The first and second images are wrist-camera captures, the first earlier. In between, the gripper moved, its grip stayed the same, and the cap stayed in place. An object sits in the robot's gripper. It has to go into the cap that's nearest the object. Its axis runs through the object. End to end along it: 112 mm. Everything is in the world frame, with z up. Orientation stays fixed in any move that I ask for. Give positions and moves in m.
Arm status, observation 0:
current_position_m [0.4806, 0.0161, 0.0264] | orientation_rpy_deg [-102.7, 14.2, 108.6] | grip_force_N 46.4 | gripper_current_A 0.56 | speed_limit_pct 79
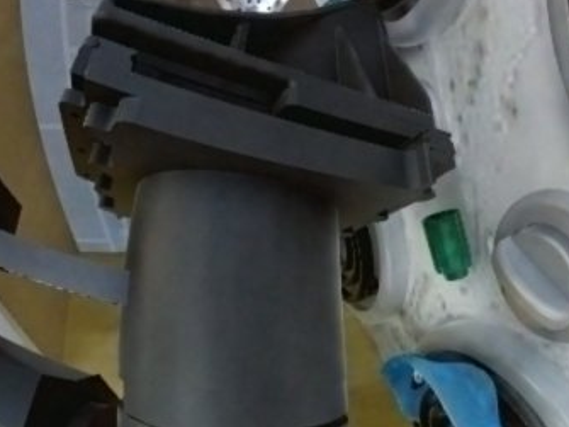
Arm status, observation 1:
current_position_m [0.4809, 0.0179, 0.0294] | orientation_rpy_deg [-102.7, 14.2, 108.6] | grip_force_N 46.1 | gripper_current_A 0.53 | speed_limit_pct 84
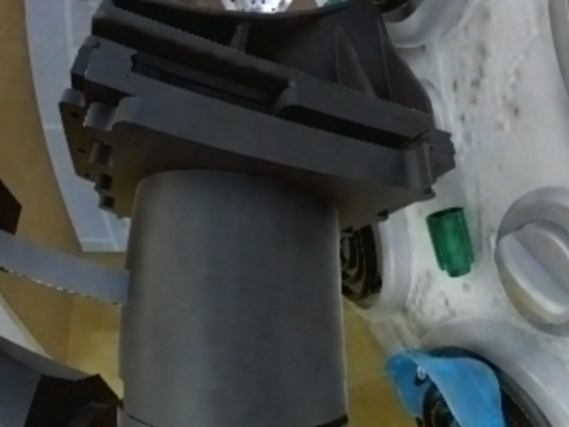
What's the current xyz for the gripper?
[0.4809, 0.0179, 0.0294]
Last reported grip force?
46.1 N
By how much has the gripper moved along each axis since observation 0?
[0.0003, 0.0018, 0.0030]
